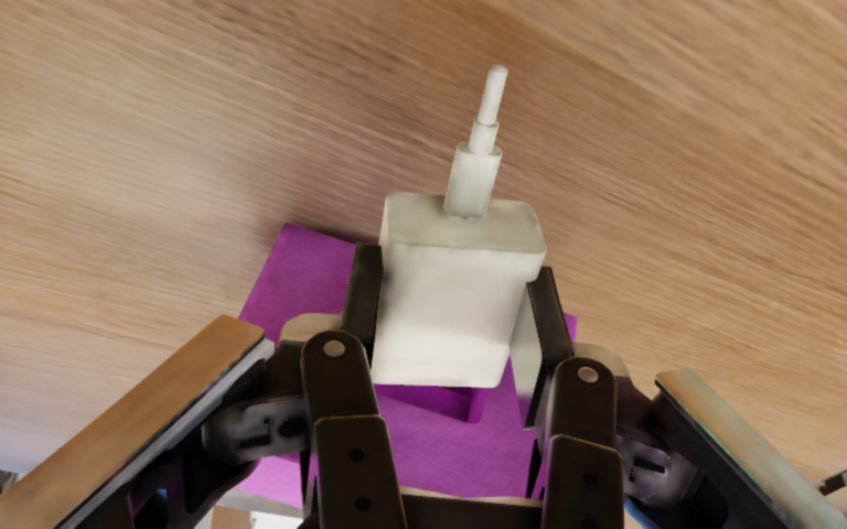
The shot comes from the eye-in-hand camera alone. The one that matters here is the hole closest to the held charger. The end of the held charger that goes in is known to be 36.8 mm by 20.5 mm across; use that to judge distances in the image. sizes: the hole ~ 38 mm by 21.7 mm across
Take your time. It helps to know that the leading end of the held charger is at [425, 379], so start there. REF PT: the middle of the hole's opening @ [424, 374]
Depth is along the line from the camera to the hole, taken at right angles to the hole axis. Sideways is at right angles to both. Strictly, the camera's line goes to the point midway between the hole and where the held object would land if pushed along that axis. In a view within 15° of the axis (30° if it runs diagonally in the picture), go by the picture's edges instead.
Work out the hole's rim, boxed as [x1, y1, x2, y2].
[351, 325, 491, 427]
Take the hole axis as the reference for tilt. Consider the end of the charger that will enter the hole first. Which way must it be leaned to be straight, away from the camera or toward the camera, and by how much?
Away from the camera, 8°
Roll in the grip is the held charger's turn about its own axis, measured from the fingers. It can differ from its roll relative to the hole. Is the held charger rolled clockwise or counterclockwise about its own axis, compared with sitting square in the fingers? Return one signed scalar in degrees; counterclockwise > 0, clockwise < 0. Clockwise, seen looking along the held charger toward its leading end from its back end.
7
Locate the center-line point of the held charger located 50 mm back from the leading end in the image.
[459, 242]
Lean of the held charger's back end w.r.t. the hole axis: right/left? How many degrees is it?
left, 7°
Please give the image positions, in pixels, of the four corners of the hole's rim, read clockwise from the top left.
[371, 325], [491, 364], [480, 427], [351, 385]
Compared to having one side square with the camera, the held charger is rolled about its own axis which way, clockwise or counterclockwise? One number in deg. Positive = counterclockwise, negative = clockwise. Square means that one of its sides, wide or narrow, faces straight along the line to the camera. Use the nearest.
16
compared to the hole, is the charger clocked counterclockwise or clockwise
counterclockwise
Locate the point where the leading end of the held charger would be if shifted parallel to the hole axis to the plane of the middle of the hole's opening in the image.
[422, 385]
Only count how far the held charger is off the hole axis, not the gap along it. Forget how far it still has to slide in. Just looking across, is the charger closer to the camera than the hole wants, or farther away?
closer
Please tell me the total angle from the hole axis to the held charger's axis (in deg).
11°
